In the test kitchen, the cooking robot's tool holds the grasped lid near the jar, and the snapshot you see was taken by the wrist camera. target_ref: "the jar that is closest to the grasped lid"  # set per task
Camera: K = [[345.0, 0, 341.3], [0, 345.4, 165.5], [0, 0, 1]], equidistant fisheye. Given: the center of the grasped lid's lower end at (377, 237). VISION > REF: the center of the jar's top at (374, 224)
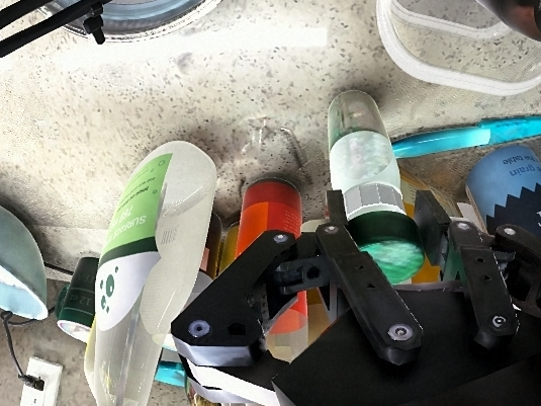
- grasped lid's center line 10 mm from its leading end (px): (380, 254)
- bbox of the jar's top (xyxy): [340, 203, 406, 243]
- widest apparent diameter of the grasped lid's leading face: 83 px
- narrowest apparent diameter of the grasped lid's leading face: 50 px
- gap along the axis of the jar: 13.9 mm
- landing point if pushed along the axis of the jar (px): (373, 216)
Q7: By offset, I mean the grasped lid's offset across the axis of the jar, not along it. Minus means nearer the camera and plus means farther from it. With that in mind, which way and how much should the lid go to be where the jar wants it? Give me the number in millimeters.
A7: +7.8 mm
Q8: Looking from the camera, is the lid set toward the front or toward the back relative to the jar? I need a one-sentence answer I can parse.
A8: It is set toward the front.
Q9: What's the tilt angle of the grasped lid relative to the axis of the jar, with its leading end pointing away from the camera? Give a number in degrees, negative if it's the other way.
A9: +3
